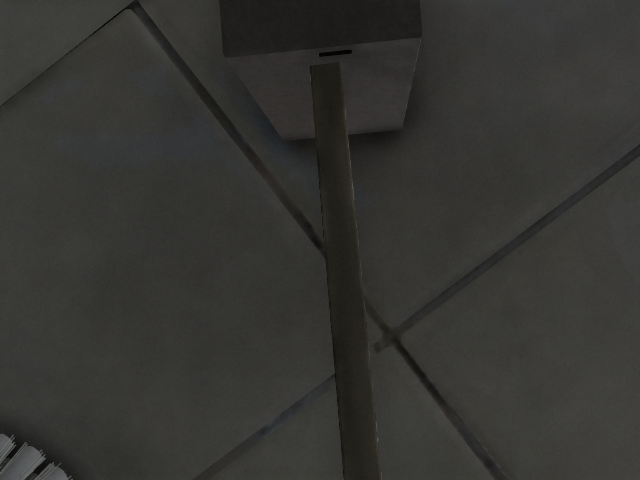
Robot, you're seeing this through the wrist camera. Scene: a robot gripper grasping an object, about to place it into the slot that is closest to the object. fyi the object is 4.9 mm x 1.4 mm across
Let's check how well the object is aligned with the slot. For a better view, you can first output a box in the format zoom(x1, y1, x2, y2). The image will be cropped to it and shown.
zoom(180, 0, 480, 300)
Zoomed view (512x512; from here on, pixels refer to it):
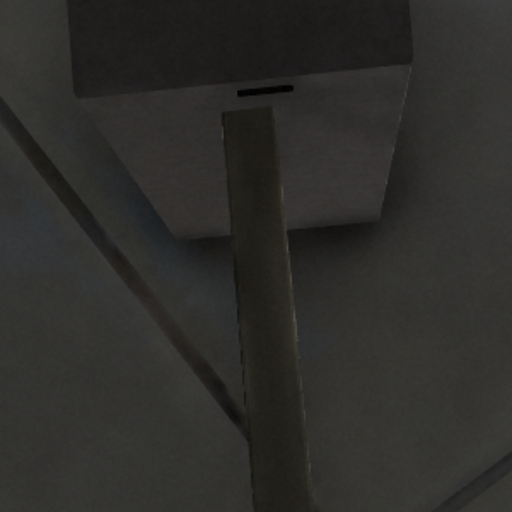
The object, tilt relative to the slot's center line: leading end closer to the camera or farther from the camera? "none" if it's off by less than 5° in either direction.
Farther
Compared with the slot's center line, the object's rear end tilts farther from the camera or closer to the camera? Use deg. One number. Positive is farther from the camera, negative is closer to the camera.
-14
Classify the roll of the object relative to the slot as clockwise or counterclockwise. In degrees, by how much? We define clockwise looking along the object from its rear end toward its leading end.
0°
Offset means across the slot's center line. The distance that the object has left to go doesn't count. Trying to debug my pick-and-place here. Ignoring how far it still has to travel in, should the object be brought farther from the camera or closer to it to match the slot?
Farther
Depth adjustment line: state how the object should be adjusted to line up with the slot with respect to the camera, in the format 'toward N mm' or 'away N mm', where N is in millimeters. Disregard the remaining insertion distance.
away 4 mm
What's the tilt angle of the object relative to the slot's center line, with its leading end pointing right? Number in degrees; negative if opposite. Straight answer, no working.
-1
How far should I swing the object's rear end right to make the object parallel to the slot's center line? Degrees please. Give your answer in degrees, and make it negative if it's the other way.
-1
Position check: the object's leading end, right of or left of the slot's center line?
Left
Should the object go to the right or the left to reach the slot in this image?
The right
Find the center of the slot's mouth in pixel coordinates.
[264, 90]
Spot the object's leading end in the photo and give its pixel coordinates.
[247, 112]
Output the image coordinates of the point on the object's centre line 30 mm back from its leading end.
[276, 428]
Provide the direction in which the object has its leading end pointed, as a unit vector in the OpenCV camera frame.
[-0.08, -0.95, 0.29]
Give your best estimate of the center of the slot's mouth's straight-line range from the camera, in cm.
11.0 cm
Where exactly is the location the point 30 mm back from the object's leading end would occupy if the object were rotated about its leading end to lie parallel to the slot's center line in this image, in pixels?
[274, 441]
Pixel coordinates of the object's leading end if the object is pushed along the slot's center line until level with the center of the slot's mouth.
[244, 77]
